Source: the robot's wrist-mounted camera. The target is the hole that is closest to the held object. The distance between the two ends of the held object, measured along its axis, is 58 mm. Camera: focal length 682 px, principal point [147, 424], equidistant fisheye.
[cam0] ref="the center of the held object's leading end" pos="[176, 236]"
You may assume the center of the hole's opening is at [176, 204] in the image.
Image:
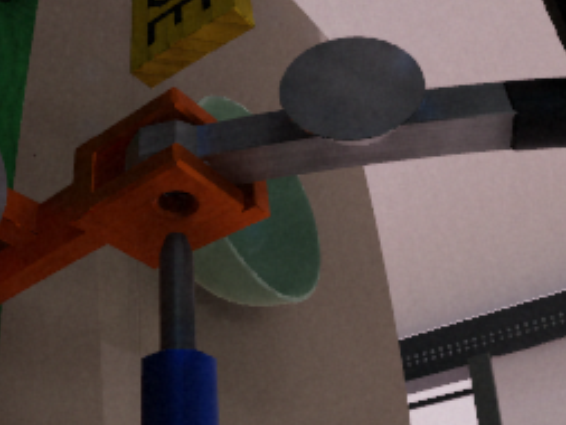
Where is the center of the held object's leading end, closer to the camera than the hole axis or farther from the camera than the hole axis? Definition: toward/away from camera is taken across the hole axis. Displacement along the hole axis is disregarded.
Farther
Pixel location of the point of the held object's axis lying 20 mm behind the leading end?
[177, 338]
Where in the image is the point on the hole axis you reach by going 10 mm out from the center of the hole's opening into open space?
[177, 252]
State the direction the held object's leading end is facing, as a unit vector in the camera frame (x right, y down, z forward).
[0.00, -0.96, 0.29]
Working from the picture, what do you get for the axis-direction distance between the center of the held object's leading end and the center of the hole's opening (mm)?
3.7
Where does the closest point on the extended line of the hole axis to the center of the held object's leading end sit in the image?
[176, 221]
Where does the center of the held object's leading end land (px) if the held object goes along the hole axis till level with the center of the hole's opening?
[175, 219]
